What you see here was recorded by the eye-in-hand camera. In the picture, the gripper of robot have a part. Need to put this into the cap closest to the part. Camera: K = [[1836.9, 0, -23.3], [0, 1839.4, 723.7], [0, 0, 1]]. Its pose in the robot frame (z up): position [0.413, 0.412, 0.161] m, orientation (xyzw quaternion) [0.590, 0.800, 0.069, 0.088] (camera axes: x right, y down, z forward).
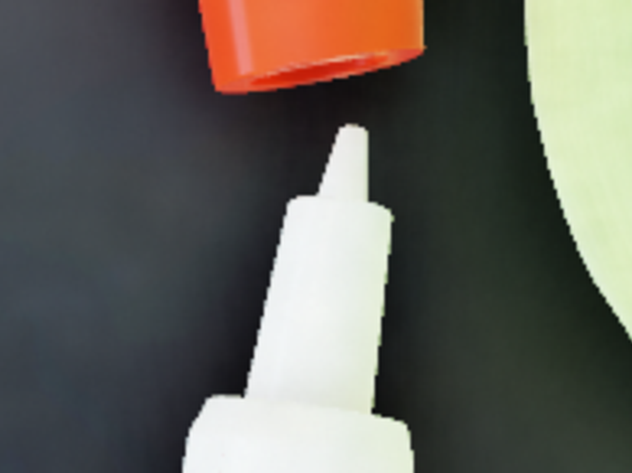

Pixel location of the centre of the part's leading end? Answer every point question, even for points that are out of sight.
(353, 127)
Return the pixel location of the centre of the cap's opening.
(318, 71)
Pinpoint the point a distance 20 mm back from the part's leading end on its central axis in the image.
(311, 384)
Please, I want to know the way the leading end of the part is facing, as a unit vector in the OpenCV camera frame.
[0.14, -0.98, -0.12]
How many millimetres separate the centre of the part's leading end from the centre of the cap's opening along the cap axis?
4.6 mm
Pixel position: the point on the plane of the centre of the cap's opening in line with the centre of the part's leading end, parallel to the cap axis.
(346, 66)
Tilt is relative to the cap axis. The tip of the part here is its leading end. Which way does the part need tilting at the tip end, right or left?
Left
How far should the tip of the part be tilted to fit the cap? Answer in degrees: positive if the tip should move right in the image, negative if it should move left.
-16°
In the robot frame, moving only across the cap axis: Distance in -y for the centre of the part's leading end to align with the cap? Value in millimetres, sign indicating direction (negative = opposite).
2.0
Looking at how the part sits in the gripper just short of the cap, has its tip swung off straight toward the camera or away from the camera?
Its tip has swung 9° away from the camera.
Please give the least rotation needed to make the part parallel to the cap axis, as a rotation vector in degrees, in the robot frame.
[-3, 5, 17]
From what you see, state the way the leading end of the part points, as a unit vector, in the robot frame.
[-0.98, -0.15, -0.10]
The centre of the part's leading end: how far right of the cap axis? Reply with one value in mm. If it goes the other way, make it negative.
2.2
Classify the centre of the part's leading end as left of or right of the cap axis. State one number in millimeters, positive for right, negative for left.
2.2
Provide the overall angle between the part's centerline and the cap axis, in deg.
18°
